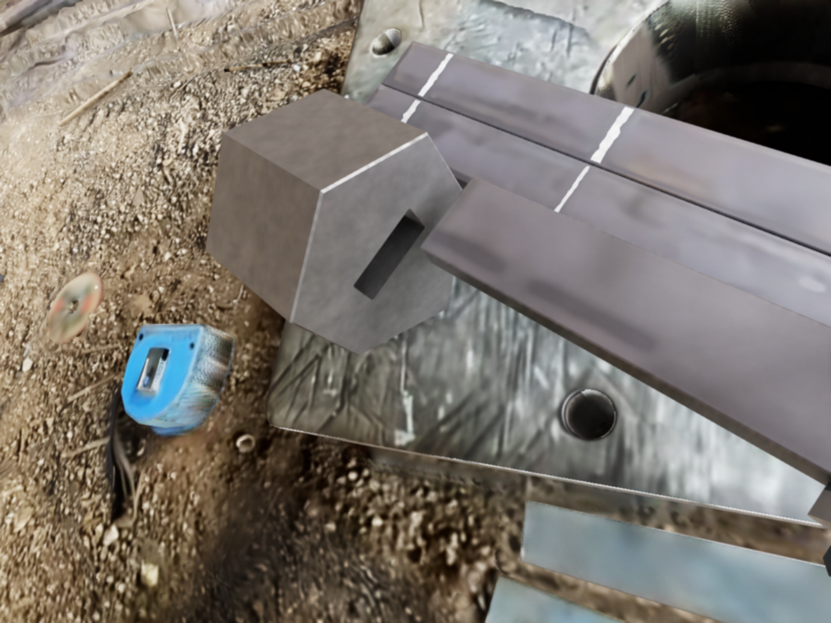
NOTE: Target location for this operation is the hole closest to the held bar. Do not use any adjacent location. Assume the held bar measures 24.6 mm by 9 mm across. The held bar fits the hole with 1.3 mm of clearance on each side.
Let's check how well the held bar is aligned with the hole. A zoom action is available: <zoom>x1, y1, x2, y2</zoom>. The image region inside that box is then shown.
<zoom>240, 30, 740, 530</zoom>
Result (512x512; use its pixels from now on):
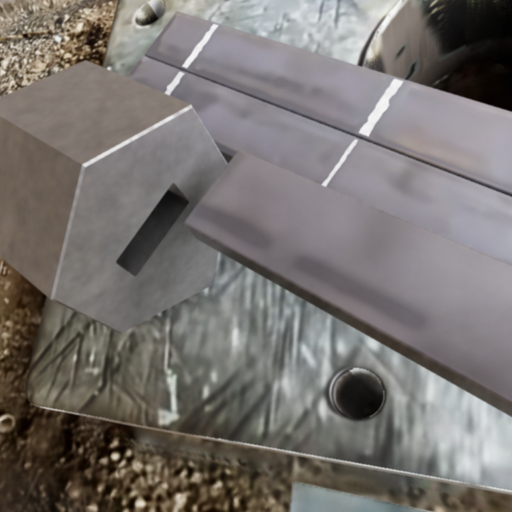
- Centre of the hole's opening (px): (153, 231)
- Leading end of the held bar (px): (215, 194)
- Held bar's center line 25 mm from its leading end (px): (293, 232)
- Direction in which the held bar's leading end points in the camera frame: [-0.72, -0.46, 0.52]
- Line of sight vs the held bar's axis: 57°
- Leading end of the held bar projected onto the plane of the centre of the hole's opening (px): (184, 178)
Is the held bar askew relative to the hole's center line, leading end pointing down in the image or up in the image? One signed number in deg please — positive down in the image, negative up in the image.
1
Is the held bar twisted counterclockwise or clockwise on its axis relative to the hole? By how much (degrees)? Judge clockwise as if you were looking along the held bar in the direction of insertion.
4° clockwise
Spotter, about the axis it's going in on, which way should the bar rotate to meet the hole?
Counterclockwise
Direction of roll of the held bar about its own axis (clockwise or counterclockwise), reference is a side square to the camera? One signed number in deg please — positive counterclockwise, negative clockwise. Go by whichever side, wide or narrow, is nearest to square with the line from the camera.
-20
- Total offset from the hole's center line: 17 mm
